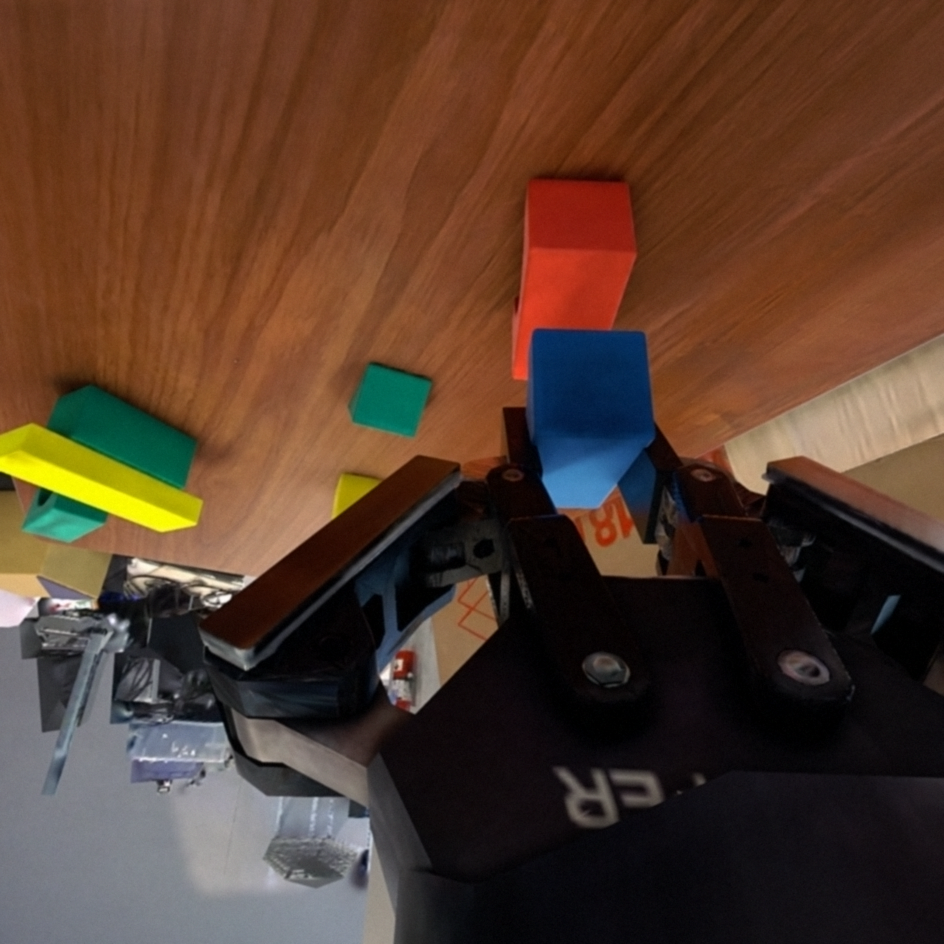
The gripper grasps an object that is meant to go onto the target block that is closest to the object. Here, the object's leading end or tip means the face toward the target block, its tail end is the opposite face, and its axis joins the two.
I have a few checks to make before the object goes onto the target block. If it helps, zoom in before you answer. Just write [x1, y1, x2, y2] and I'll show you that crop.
[420, 240, 780, 600]
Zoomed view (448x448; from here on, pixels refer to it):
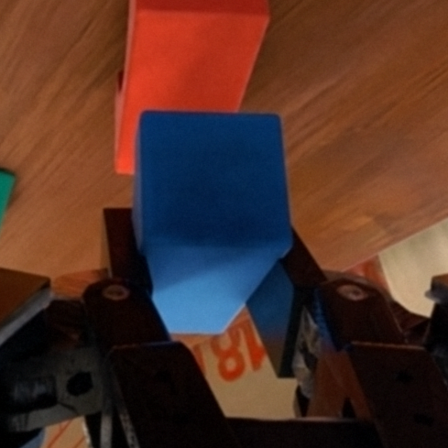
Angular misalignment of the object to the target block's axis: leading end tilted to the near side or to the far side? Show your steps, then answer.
If it were straight, the object would be seen about 55° from end-on
It's seen about 62° from end-on
Its tail end leans 62 - 55 = 7° to the far side, so its leading end points to the near side
=> near side
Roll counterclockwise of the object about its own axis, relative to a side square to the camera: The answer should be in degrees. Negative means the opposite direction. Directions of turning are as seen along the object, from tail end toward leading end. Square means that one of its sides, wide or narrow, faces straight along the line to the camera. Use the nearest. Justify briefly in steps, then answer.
Across its leading end, its midline runs from (125, 178) to (244, 182)
Square to the camera, that would run from (125, 184) to (245, 176)
So it's rolled about 11° clockwise
=> -11
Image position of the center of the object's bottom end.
(184, 180)
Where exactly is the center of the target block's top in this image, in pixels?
(181, 107)
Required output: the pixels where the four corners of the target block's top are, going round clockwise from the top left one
(135, 11), (272, 17), (216, 179), (114, 175)
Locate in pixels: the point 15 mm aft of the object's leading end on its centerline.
(187, 237)
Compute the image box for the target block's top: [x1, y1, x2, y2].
[114, 11, 272, 179]
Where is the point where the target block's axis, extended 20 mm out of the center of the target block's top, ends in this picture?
(184, 172)
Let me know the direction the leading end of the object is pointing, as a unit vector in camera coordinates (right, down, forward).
[0.02, -0.94, 0.34]
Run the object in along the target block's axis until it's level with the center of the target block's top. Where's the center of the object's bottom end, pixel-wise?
(181, 107)
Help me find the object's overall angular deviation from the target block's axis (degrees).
7 degrees
